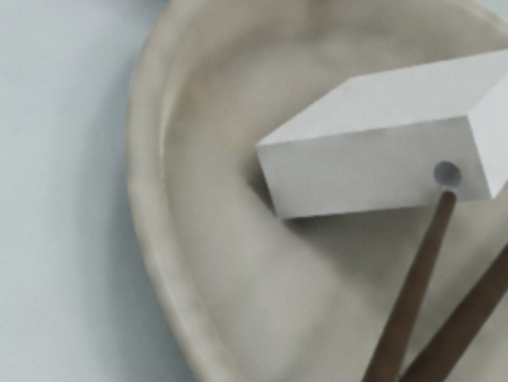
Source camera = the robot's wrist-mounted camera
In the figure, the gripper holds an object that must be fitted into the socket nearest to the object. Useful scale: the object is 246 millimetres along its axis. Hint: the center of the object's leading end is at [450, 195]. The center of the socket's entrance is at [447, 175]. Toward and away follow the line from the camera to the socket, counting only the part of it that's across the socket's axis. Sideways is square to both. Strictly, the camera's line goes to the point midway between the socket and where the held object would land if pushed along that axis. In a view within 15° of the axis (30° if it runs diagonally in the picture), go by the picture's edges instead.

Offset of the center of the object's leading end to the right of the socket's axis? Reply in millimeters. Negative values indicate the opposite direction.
3.4
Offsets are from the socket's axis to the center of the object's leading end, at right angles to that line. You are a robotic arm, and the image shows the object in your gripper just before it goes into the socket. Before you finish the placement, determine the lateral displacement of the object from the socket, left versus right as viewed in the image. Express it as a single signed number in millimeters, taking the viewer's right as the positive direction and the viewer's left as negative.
+3.4 mm
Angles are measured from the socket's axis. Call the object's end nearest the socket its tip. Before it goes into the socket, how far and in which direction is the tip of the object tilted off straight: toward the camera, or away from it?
7° away from the camera
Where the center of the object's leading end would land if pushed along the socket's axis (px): [452, 192]
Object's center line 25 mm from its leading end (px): [426, 258]
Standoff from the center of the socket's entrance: 1.6 mm
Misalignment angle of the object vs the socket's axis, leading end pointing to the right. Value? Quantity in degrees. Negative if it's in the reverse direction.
-10
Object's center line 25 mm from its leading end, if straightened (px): [401, 254]
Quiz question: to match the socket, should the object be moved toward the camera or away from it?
Toward it
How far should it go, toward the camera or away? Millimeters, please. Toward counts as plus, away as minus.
+2.4 mm
